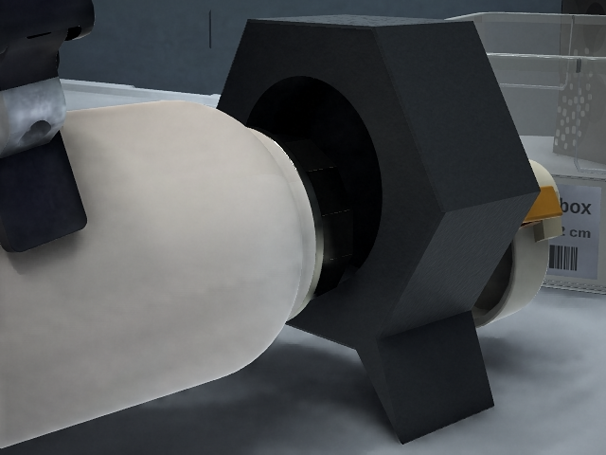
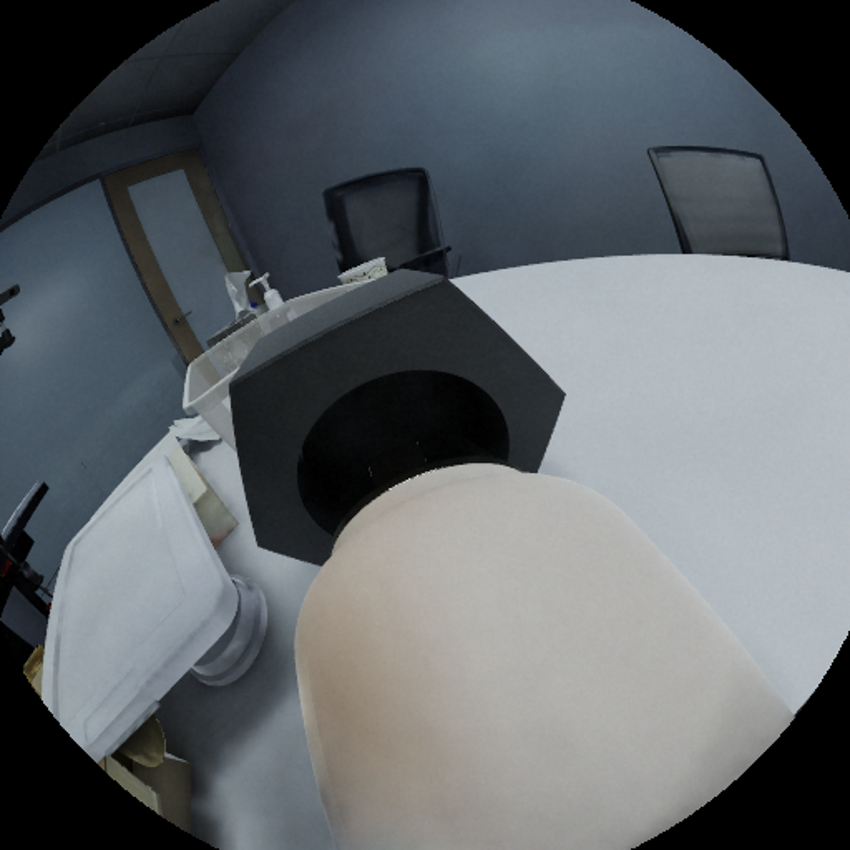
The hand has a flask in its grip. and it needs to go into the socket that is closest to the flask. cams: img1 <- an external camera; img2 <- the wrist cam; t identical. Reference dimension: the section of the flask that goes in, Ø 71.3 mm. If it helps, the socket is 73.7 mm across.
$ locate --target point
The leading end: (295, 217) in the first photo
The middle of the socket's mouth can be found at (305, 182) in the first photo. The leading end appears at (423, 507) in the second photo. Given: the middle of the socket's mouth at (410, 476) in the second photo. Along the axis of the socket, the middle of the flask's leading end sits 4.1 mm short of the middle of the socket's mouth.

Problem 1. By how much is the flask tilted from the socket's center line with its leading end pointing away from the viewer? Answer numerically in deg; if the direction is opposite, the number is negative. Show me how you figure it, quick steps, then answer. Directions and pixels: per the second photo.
If it were straight, the flask would be seen about 47° from end-on
It's seen about 47° from end-on
Its rear end leans 47 - 47 = 0°
So: 0

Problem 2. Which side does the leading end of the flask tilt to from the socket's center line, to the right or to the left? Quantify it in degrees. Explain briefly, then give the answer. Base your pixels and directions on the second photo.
Leading end at (423, 507)
50 mm back along its center line: (483, 635)
If it were straight, that would be at (482, 635)
The difference has a component of 0.5 px to the right
At about 4.01 px/mm, that's 0.5 / 4.01 = 0.1 mm
Its rear end leans asin(0.1 / 50) = 0° that way
So: 0 degrees

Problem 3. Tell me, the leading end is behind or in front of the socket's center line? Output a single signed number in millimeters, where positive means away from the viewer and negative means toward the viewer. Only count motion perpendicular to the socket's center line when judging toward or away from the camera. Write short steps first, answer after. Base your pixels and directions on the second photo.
The second photo: leading end at (423, 507), socket at (410, 476)
The first photo: leading end at (295, 217), socket at (305, 182)
Let g be the gap along the axis, d the offset away from the second photo's camera, and s the offset to the right in the second photo
s ≈ -0.1 mm
In the second photo it looks 11.6 mm out along the axis: 0.66 g + 0.75 d = 11.6
In the first photo it looks 11.2 mm across the axis (down is positive): 0.94 d + 0.33 s = 11.2
Solving: g = 4.0 mm, d = 12.0 mm
So: 12.0
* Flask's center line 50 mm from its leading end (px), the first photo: (178, 242)
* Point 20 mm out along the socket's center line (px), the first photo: (261, 190)
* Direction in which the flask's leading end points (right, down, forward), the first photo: [0.74, -0.17, 0.65]
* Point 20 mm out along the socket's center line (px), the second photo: (429, 518)
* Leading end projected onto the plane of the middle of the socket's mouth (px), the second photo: (420, 499)
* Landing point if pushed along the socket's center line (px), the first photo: (304, 215)

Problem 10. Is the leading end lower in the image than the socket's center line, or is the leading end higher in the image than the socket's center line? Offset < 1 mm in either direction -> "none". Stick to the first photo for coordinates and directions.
Lower
